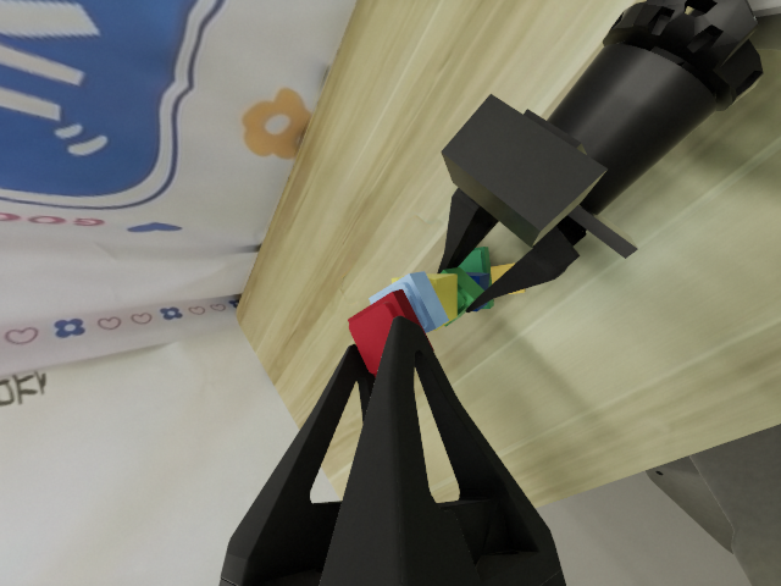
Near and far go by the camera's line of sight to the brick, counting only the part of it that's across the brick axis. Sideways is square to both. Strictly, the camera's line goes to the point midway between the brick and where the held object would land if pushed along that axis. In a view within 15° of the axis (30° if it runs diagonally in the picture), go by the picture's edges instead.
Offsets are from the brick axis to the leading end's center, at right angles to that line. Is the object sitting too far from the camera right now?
No

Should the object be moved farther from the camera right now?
Yes

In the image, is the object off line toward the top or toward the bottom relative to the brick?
Toward the bottom

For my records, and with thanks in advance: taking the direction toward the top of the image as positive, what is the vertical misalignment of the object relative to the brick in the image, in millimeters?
-8 mm
